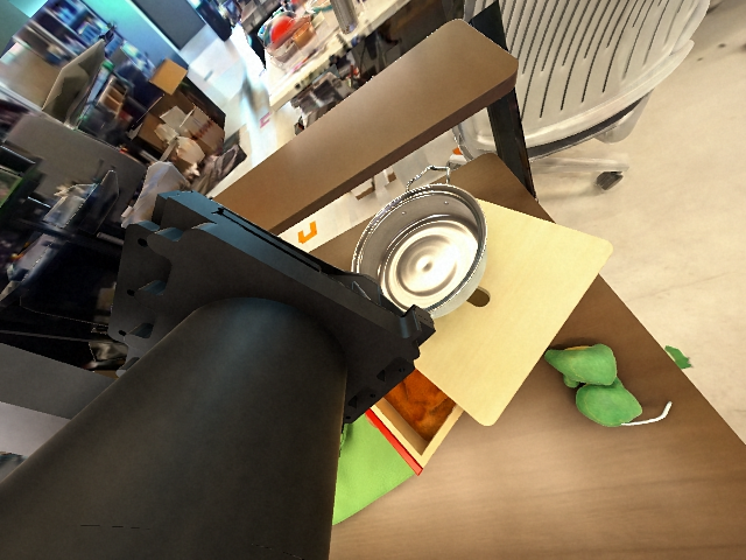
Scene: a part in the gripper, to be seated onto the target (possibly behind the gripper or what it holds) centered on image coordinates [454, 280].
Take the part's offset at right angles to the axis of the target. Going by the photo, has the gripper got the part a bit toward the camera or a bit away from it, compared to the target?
A bit away from the camera, 11.2 mm.
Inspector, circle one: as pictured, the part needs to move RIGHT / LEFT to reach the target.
Right
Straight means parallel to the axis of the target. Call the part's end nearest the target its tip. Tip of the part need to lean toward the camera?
No
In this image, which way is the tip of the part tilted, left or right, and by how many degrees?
Right, 11.3 degrees
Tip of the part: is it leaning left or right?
Right.
